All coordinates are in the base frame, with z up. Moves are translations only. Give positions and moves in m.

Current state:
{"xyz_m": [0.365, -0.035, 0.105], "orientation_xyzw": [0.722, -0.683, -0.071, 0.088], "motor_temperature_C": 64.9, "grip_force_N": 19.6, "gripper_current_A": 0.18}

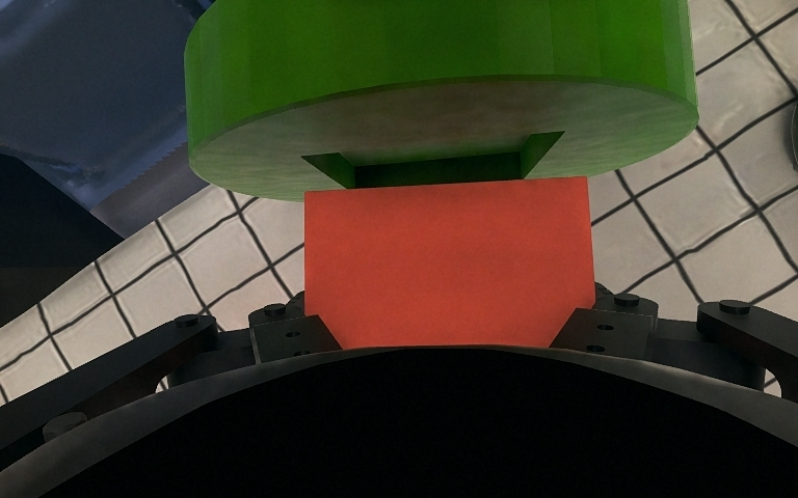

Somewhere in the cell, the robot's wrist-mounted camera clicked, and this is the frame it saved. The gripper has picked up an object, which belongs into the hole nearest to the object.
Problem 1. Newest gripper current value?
0.18 A
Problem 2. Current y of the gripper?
-0.035
